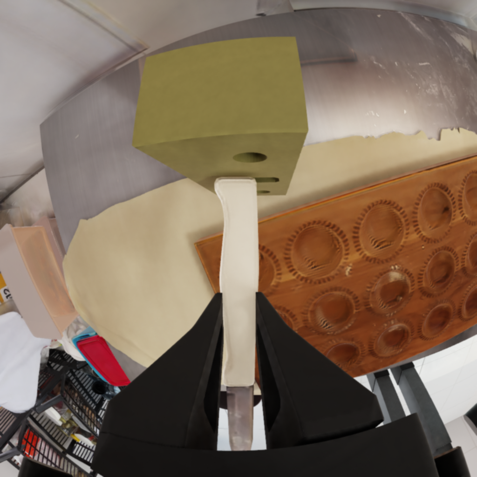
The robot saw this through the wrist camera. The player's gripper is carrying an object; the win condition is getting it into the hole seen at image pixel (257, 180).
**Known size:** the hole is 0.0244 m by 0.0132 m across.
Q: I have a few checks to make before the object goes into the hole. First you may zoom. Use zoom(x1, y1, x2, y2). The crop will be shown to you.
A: zoom(170, 160, 350, 340)
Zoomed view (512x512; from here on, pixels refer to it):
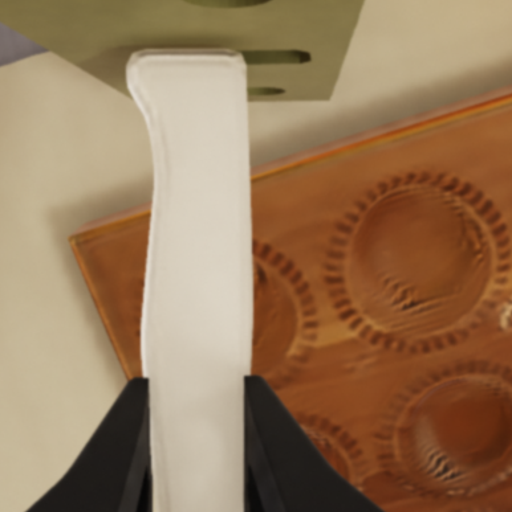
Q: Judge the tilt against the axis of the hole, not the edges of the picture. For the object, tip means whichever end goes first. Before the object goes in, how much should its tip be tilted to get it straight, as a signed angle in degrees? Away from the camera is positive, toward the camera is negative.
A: -7°
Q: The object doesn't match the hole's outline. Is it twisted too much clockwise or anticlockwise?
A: clockwise
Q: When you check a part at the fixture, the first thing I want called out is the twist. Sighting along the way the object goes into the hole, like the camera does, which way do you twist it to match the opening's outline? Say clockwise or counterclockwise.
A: counterclockwise
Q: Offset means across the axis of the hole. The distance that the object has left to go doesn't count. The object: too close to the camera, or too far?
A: Too close
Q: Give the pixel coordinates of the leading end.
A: (187, 54)
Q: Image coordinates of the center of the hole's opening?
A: (249, 57)
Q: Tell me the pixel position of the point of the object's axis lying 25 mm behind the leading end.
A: (188, 193)
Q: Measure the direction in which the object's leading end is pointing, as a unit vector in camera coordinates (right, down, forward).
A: [0.00, -1.00, 0.09]
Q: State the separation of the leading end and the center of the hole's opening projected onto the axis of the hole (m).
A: 0.0018
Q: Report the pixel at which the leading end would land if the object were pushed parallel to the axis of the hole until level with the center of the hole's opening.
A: (187, 44)
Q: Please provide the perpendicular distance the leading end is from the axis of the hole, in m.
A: 0.0164
